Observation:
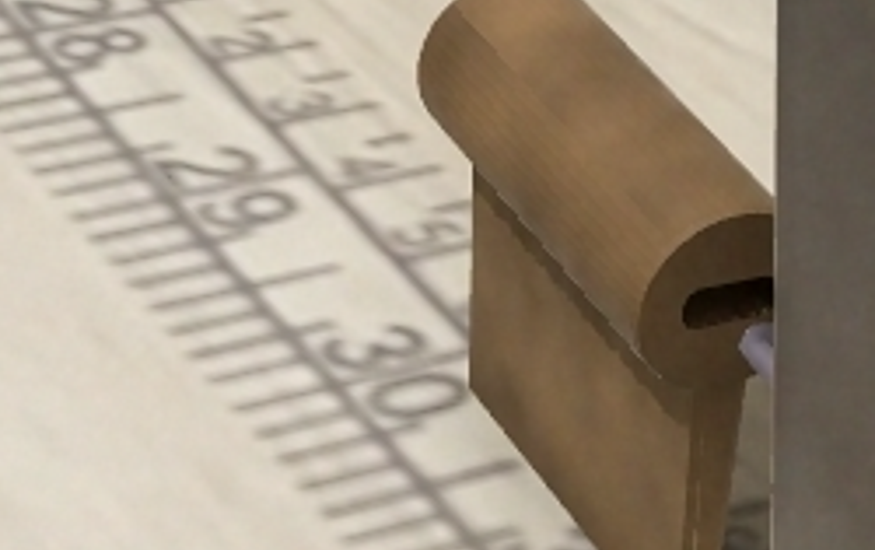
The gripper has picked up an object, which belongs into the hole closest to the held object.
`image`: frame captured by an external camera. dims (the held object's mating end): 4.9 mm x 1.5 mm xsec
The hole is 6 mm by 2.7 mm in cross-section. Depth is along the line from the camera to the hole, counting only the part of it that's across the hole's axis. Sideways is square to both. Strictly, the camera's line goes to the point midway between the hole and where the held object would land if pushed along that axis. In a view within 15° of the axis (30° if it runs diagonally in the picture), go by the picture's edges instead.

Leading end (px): [764, 328]
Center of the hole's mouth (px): [730, 302]
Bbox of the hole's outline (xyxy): [681, 275, 779, 329]
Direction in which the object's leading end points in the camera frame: [-0.55, -0.47, 0.69]
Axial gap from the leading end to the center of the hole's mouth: 5 mm
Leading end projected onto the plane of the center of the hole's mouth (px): [719, 280]
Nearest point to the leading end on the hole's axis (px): [775, 351]
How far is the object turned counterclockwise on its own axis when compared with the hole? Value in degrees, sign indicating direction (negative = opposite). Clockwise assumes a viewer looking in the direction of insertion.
-8
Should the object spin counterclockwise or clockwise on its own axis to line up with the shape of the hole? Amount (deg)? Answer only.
8 degrees counterclockwise
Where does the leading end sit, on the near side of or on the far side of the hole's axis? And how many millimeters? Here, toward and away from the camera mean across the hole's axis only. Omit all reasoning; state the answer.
2 mm to the near side
